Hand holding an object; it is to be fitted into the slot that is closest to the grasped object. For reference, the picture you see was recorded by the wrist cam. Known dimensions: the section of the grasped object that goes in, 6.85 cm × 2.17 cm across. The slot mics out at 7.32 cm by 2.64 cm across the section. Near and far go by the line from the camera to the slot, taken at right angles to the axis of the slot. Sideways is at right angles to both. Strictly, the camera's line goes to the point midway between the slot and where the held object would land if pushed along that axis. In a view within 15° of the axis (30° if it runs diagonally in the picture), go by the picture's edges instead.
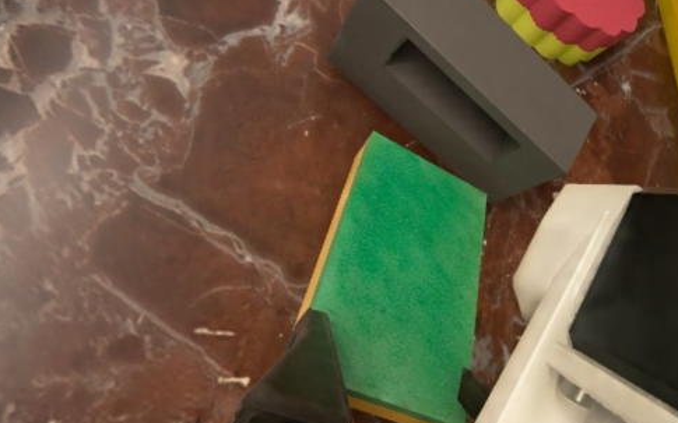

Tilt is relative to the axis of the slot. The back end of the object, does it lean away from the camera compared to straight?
No
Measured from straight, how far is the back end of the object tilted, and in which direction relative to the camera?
16°, toward the camera
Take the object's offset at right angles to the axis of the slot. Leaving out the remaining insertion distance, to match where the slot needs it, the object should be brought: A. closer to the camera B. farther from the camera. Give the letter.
A
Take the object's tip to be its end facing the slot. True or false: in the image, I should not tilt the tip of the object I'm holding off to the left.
True
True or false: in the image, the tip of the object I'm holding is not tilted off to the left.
False
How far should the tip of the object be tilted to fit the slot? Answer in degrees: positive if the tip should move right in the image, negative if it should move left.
+16°
